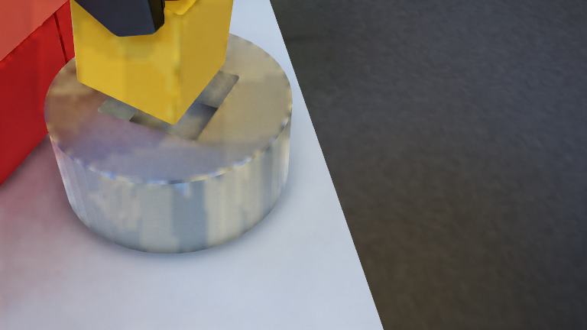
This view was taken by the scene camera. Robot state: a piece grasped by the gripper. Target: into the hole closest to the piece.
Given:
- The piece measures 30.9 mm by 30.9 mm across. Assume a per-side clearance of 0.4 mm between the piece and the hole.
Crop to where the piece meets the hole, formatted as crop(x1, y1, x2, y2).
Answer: crop(0, 0, 330, 330)
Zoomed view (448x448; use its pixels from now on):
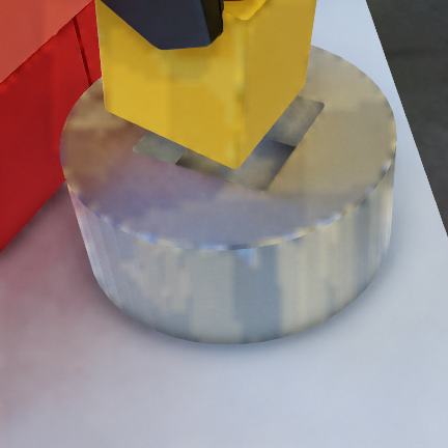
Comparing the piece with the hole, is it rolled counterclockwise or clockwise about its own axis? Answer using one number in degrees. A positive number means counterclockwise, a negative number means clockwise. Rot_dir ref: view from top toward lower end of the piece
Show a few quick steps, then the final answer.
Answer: Across its lower end, its midline runs from (145, 67) to (273, 125)
Matched to the hole, that would run from (144, 69) to (274, 123)
So it's rolled about 2° clockwise
Answer: -2
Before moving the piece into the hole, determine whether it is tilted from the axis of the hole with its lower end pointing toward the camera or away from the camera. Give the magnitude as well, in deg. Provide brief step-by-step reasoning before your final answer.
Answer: Lower end at (209, 96)
10 mm back along its center line: (210, 60)
If it were straight, that would be at (203, 57)
The difference has a component of 3.2 px toward the camera
At about 2.89 px/mm, that's 3.2 / 2.89 = 1.1 mm
Its top leans asin(1.1 / 10) = 6° that way, so its lower end points away from the camera
Answer: Away, 6°
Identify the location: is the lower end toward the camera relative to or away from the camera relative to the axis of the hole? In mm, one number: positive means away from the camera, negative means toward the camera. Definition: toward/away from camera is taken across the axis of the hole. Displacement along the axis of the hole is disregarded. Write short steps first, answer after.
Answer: Lower end at (209, 96), hole at (231, 126)
Gap along the axis ≈ 9.3 mm
Pushed straight in, it lands at (213, 130)
Its miss has a component of 2.1 px toward the camera
Scale that way ≈ 2.92 px/mm
Offset = 2.1 / 2.92 = 0.7 mm
Answer: -0.7
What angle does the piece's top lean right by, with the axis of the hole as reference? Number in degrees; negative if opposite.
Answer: 7
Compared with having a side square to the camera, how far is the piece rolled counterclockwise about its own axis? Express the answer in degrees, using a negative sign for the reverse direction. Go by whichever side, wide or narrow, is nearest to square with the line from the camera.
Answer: -30
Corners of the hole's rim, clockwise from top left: (203, 69), (326, 103), (264, 191), (129, 150)
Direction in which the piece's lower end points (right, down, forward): [-0.19, 0.62, 0.76]
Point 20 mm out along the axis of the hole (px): (223, 50)
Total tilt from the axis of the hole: 9°
